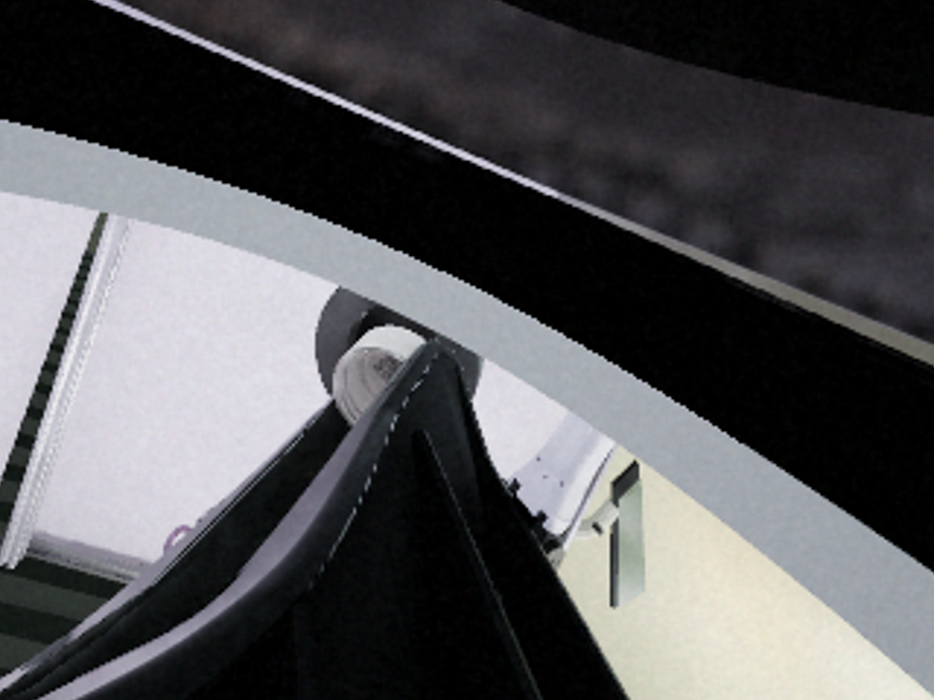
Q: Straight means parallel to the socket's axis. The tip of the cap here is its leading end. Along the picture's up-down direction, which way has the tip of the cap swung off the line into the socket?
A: Upward
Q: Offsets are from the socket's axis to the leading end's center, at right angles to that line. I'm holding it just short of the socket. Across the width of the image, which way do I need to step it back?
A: To the left.
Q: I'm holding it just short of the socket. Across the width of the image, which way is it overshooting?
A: To the right.
